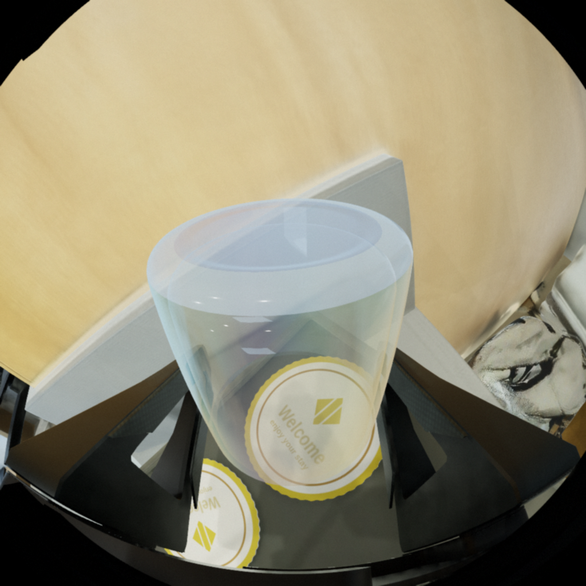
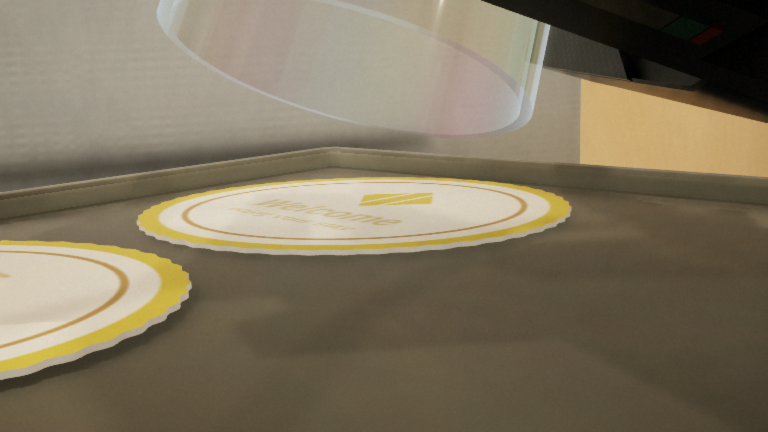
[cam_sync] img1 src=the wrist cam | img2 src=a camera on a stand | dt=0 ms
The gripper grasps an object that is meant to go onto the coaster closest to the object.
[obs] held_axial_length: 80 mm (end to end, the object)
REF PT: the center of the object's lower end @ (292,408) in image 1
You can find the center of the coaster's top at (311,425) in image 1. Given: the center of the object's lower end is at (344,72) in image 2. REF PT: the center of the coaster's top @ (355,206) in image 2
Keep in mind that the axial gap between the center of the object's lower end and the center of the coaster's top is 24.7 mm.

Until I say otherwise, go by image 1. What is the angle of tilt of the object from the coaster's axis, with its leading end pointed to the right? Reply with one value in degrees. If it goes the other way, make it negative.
-18.2
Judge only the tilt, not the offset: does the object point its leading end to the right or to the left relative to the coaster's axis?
left
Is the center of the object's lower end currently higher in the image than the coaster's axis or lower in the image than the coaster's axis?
higher
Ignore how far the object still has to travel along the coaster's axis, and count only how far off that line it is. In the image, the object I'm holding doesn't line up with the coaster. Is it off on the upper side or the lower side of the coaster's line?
upper
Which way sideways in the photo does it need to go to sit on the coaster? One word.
right
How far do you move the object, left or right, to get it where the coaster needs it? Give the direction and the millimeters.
1 mm right
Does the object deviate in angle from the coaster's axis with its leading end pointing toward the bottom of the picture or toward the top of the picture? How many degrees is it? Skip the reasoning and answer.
16.9° down
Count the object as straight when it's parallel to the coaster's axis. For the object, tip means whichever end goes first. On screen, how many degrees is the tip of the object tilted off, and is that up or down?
16.9°, down
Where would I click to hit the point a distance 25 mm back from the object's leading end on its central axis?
(288,372)
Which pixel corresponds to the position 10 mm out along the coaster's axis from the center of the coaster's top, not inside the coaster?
(305,421)
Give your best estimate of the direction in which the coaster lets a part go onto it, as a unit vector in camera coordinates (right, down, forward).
[0.37, 0.60, 0.71]
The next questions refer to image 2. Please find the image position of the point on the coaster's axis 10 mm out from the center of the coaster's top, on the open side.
(353,153)
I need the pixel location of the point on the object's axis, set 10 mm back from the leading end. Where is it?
(358,23)
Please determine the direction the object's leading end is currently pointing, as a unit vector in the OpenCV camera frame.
[-0.25, 0.95, -0.17]
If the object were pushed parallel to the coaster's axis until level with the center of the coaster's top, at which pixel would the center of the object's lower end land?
(348,203)
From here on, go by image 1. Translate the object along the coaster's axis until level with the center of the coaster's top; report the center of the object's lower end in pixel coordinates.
(309,419)
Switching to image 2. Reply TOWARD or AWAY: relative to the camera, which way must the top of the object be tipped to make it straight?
TOWARD
